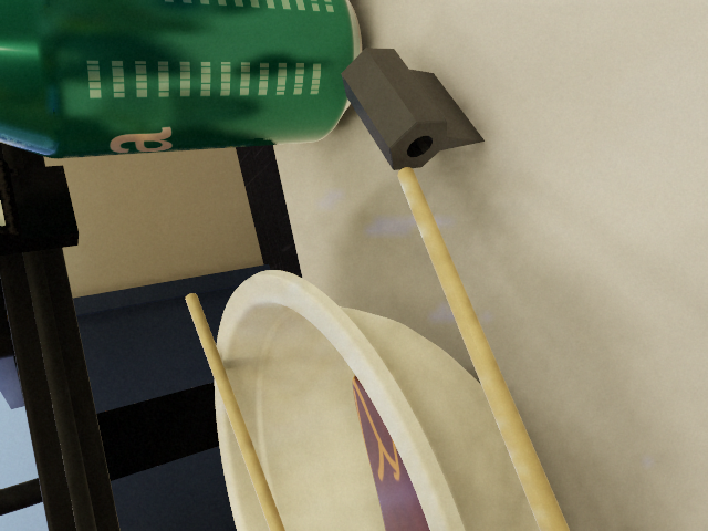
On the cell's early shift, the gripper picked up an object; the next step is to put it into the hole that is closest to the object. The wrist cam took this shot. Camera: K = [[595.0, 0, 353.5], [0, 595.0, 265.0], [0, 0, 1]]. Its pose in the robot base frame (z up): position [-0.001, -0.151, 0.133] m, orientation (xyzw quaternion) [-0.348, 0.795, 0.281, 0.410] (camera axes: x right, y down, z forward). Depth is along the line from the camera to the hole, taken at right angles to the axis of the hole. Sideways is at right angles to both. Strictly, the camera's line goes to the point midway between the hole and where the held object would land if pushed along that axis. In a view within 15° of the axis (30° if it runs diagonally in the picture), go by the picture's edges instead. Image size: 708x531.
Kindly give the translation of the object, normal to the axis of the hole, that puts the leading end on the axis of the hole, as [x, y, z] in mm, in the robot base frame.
[0.0, -6.1, -3.8]

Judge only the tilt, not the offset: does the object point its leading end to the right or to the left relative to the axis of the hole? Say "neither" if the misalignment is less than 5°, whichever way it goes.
Right

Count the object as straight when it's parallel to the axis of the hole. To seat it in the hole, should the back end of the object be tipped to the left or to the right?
right

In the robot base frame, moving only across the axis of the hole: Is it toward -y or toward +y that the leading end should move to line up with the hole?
-y

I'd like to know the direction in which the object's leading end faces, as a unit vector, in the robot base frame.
[0.96, 0.10, -0.27]

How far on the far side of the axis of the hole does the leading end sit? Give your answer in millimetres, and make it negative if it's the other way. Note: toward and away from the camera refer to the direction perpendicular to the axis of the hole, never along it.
2

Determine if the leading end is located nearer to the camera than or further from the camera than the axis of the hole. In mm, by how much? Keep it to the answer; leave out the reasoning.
2 mm further

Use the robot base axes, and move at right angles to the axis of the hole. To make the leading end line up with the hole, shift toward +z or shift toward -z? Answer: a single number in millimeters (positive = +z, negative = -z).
-4

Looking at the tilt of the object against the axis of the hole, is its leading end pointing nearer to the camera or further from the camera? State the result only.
Further

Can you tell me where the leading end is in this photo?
[405, 172]

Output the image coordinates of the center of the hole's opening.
[419, 146]

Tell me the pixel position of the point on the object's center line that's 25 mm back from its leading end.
[432, 237]

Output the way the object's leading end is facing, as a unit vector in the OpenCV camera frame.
[-0.21, -0.73, 0.65]

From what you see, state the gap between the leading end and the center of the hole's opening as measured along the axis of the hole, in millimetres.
3

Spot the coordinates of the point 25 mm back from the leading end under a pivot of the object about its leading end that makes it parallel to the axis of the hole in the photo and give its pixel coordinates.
[451, 243]

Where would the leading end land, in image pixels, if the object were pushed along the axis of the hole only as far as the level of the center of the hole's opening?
[399, 164]

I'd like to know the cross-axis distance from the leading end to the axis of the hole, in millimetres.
7
